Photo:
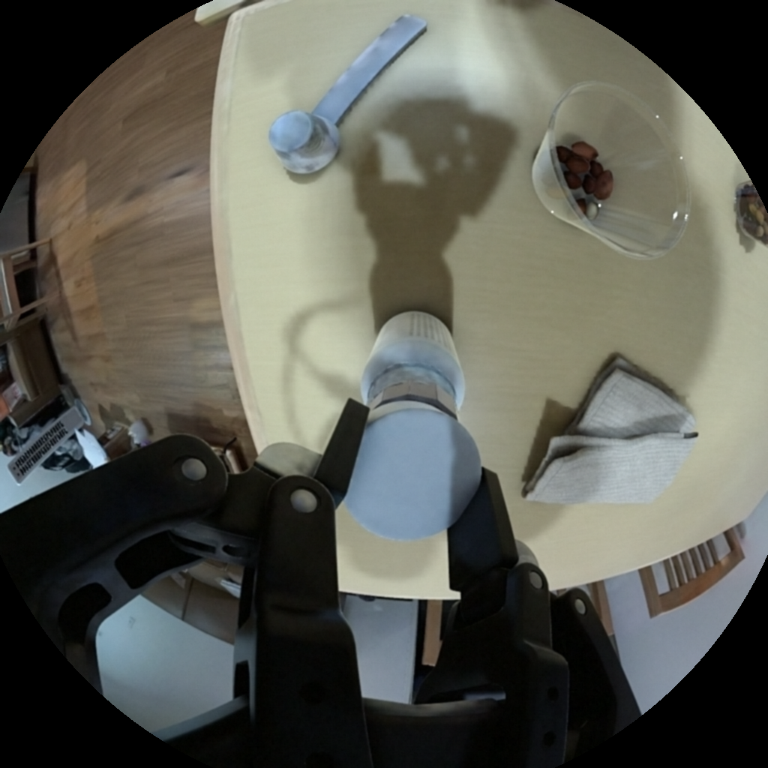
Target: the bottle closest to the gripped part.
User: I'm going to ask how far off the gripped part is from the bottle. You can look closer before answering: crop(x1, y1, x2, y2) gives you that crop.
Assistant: crop(280, 300, 510, 530)
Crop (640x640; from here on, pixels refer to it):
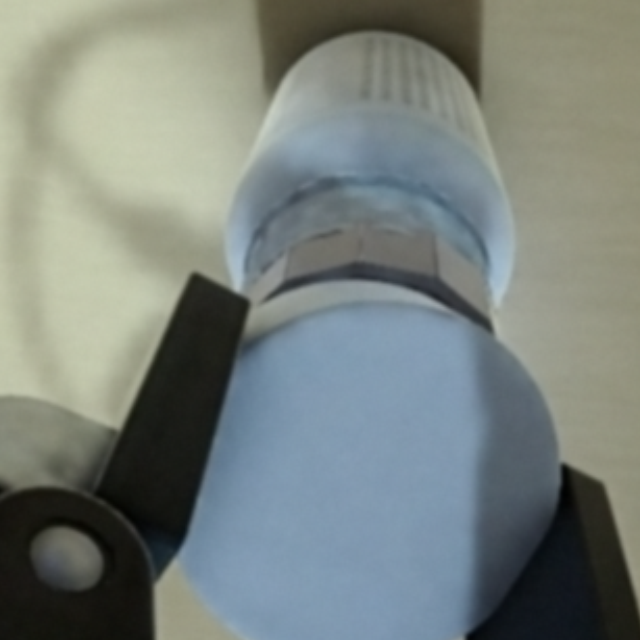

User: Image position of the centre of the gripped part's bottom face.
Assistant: x=347, y=453

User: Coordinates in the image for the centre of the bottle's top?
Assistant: x=366, y=384

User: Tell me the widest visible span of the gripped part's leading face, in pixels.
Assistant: 345 px

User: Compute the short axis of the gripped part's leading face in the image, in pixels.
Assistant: 319 px

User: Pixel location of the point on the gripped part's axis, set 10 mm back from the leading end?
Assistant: x=361, y=480

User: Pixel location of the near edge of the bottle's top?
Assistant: x=374, y=261

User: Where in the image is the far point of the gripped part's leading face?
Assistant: x=350, y=603

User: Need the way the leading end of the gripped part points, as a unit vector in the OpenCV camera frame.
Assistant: [-0.09, -0.06, 0.99]

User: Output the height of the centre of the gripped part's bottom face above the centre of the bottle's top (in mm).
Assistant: 11 mm

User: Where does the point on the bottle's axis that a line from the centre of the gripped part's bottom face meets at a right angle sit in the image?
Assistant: x=363, y=440

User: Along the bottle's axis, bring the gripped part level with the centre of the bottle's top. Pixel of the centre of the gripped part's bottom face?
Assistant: x=352, y=396

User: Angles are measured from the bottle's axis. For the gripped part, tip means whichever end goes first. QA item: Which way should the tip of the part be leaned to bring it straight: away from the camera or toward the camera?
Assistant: The tip should be leaned 25° toward the camera.

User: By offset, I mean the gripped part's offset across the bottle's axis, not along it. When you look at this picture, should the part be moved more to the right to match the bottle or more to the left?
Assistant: right

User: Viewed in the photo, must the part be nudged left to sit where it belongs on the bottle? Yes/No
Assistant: No

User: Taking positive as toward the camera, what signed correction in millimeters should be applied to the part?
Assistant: +2 mm

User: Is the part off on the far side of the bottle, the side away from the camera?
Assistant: Yes

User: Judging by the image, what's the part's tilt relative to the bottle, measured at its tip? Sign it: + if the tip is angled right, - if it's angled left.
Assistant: -11°

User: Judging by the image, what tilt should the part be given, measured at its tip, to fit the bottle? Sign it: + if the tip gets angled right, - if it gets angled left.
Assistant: 11°
